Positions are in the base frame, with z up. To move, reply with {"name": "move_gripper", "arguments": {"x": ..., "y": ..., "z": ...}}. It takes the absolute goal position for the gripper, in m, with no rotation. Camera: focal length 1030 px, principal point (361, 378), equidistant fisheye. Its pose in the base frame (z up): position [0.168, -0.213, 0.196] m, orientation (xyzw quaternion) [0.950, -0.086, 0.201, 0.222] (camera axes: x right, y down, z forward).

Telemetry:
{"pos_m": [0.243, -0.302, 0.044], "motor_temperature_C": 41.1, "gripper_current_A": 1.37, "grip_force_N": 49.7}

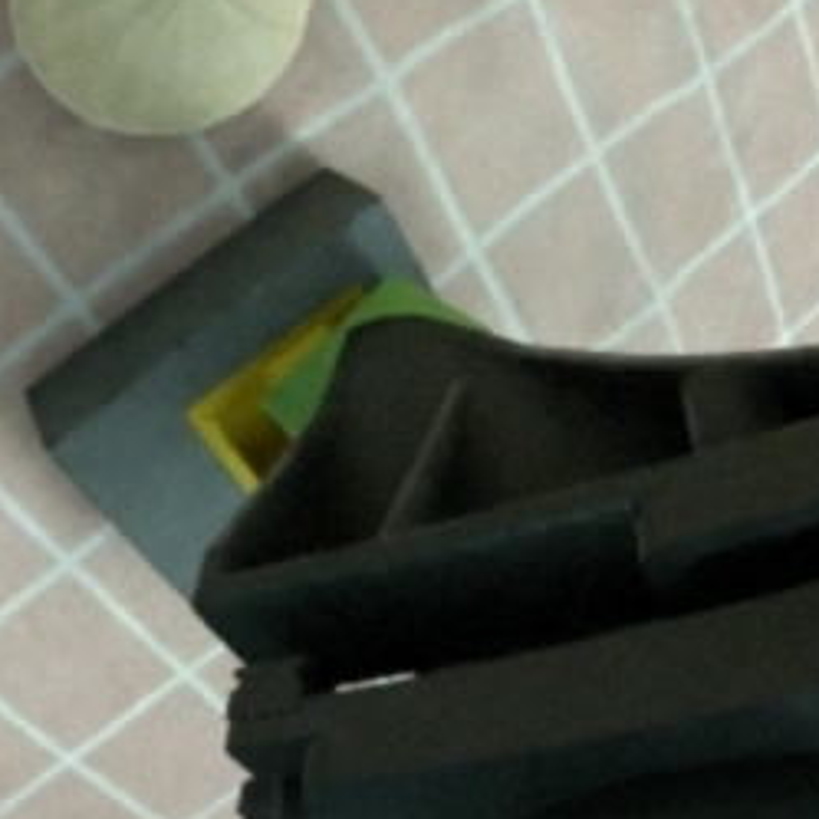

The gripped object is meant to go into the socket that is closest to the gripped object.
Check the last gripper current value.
1.37 A
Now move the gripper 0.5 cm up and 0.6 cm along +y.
{"name": "move_gripper", "arguments": {"x": 0.243, "y": -0.296, "z": 0.049}}
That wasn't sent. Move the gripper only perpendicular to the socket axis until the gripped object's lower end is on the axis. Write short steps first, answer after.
Now at [0.243, -0.302, 0.044]
Move by [-0.009, -0.007, 0.000]
x: 0.243 - 0.009 = 0.234
y: -0.302 - 0.007 = -0.309
z: 0.044 + 0.000 = 0.044
Answer: {"name": "move_gripper", "arguments": {"x": 0.234, "y": -0.309, "z": 0.044}}
